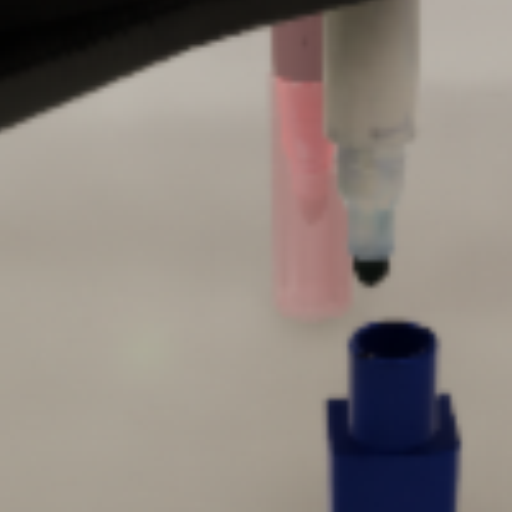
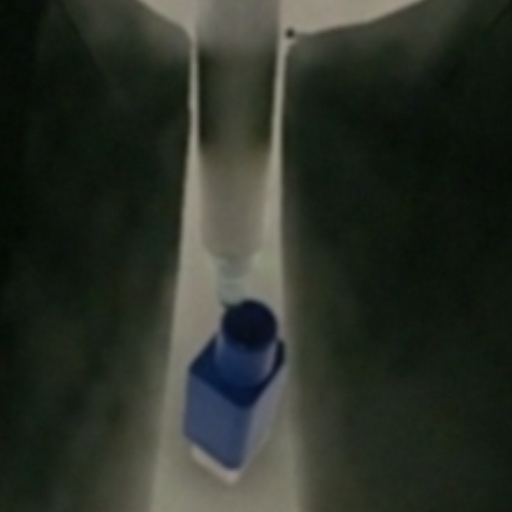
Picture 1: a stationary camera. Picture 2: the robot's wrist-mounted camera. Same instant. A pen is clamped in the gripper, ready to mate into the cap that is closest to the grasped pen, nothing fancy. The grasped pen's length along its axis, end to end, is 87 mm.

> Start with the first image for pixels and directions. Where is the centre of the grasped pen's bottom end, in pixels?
(371, 284)
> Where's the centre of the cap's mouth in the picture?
(393, 340)
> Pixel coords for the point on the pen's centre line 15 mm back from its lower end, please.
(371, 141)
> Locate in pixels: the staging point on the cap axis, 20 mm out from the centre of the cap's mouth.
(394, 156)
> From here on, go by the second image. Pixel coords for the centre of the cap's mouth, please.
(249, 324)
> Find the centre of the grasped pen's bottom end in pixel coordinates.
(231, 305)
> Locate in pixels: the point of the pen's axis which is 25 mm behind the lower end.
(233, 184)
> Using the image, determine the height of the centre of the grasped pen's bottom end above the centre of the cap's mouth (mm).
5.2
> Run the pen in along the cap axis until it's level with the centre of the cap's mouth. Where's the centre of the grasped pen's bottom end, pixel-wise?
(228, 324)
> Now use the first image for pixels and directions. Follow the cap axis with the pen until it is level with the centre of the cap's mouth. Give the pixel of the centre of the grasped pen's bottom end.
(371, 329)
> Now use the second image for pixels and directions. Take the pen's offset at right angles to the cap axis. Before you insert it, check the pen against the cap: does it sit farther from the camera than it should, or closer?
Closer
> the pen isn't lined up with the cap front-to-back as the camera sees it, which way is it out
forward, toward the camera
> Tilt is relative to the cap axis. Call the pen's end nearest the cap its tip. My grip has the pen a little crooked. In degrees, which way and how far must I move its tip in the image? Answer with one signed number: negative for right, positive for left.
4°
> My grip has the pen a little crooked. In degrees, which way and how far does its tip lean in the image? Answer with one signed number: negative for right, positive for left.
-4°
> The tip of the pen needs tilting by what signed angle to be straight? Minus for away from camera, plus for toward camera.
-3°
